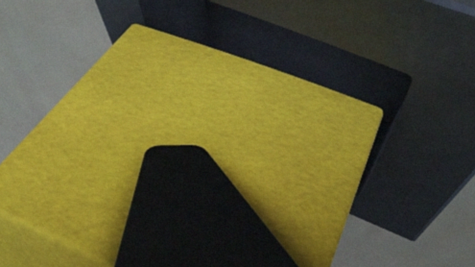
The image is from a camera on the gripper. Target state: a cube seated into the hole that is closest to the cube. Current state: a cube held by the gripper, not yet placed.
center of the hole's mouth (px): (262, 103)
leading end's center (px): (236, 153)
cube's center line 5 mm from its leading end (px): (229, 166)
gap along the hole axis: 14 mm
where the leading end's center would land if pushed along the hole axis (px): (260, 111)
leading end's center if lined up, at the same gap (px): (238, 147)
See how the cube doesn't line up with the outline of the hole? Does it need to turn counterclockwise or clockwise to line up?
counterclockwise
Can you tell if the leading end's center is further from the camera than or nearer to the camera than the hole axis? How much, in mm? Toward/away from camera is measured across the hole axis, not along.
5 mm further
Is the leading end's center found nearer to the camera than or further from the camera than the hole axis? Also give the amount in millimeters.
5 mm further
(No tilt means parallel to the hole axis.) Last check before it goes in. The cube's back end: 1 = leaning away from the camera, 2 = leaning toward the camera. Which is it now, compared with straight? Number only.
2
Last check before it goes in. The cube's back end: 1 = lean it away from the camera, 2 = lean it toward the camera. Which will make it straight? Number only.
1
